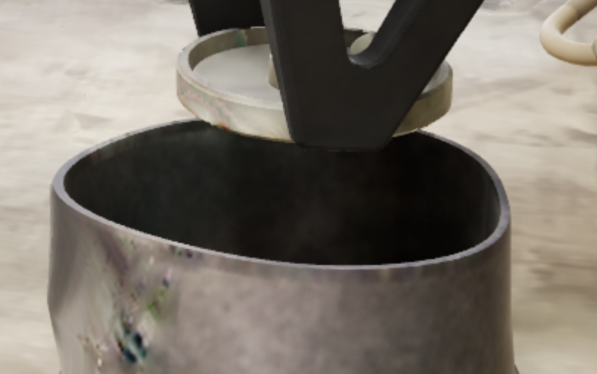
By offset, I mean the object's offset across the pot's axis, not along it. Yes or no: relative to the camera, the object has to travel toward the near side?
Yes

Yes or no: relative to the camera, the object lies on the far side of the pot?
Yes

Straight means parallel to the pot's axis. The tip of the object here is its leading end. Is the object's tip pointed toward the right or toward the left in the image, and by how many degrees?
Toward the right, 2°

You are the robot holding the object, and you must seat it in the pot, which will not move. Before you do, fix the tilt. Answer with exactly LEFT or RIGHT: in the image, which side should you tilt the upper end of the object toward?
RIGHT

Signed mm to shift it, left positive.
2.6 mm
